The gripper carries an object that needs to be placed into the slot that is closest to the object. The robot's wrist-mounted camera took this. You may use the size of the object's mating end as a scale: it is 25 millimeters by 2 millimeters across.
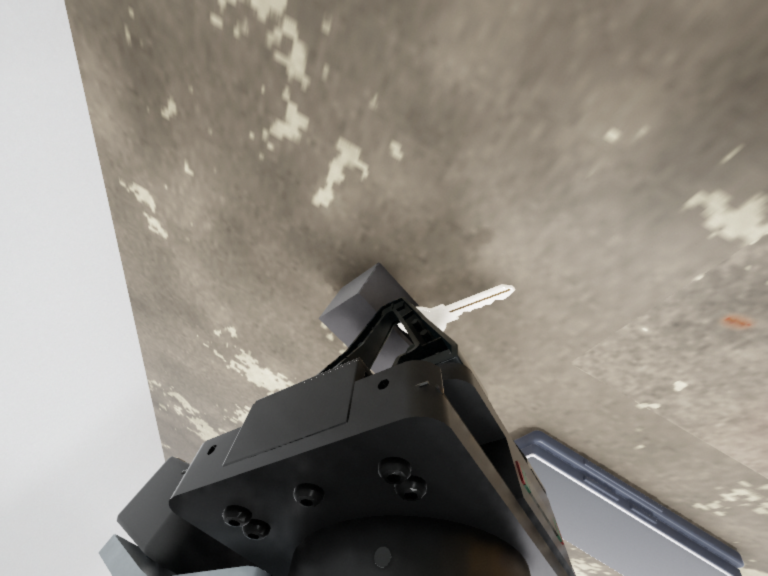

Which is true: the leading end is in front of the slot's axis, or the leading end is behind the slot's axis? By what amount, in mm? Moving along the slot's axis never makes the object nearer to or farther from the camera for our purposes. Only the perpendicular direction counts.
in front, 6.9 mm
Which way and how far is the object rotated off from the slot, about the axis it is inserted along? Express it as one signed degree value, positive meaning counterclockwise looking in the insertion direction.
+17.1°
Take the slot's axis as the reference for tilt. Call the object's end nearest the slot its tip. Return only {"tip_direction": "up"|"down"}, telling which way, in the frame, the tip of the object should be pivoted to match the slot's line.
{"tip_direction": "down"}
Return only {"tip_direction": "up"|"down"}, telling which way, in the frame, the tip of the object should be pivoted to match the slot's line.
{"tip_direction": "down"}
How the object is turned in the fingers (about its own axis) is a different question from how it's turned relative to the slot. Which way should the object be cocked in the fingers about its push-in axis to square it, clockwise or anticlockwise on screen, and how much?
clockwise, 15.2°
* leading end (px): (402, 329)
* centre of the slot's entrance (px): (404, 330)
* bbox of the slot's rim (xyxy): [385, 308, 422, 350]
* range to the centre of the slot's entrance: 18.3 cm
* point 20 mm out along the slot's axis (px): (432, 316)
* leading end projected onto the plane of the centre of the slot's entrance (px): (396, 332)
